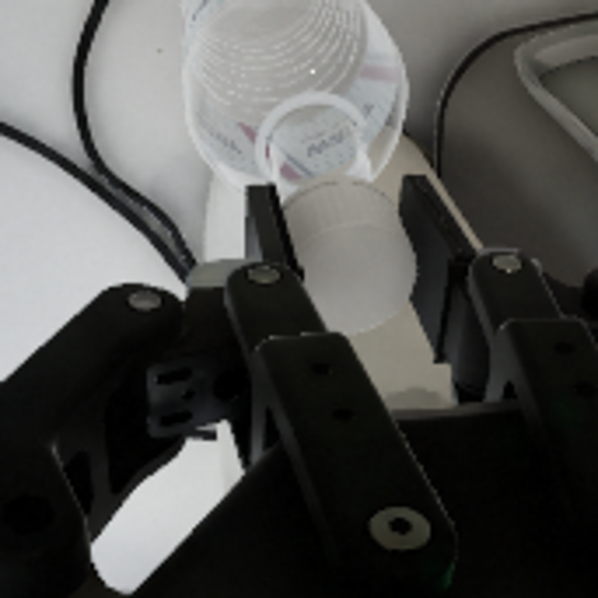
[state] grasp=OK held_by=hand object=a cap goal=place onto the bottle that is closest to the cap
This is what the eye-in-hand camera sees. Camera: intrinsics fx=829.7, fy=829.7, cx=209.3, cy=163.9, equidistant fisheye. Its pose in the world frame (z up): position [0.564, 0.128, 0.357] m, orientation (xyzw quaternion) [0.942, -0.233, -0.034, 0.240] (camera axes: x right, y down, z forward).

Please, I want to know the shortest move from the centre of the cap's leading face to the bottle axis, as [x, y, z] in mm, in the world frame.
[1.8, 1.4, 0.0]
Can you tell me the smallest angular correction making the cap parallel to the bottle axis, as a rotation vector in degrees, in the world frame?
[0, 0, 0]
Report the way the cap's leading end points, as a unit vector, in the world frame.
[-0.01, -0.01, -1.00]
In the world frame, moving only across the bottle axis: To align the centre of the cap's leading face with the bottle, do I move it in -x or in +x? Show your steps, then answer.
Move right ≈ 1.6 mm, along [0.99, -0.12, 0.00]
Move away from the camera ≈ -1.6 mm, along [-0.12, -0.99, 0.00]
x: 1.6 × 0.99 + -1.6 × -0.12 = 1.8 mm
Answer: +x
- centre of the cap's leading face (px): (334, 233)
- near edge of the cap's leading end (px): (316, 179)
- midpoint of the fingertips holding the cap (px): (334, 223)
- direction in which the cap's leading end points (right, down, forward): [-0.05, -0.46, 0.89]
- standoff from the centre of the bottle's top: 19.2 mm
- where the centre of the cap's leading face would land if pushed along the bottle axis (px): (319, 188)
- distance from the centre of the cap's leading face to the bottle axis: 2.3 mm
